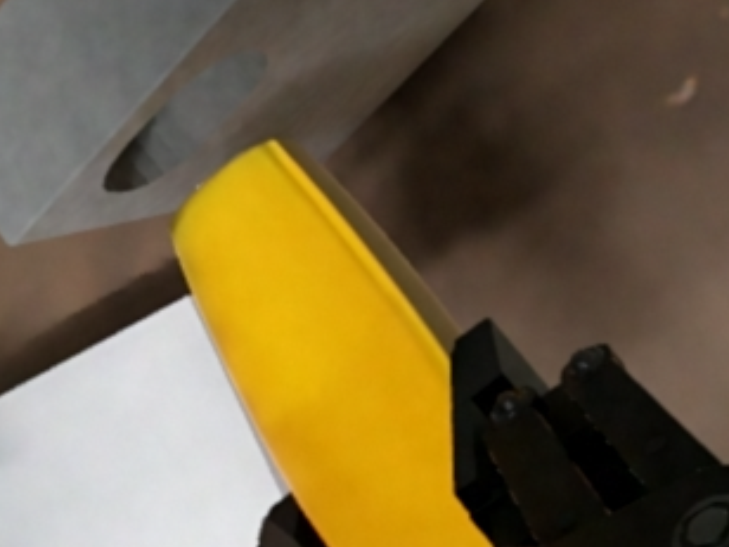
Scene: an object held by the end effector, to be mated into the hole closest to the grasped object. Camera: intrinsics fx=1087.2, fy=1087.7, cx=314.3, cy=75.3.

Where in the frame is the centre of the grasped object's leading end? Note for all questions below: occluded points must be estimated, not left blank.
(227, 175)

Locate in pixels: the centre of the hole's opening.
(187, 123)

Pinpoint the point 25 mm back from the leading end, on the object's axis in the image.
(310, 304)

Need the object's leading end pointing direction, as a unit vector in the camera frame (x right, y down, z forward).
[-0.53, -0.74, 0.41]

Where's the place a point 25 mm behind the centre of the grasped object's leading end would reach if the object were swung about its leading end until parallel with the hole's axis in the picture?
(328, 295)

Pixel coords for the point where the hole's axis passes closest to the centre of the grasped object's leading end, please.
(224, 166)

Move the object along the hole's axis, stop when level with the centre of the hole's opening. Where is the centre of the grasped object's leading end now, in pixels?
(191, 133)

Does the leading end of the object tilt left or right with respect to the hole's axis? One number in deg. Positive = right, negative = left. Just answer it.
7

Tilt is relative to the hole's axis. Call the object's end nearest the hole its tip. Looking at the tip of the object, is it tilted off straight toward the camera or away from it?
Away

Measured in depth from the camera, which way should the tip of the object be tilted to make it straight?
Toward the camera

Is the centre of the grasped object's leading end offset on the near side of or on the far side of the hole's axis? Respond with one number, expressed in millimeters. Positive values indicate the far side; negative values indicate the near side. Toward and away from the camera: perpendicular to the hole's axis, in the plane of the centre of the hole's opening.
5.4
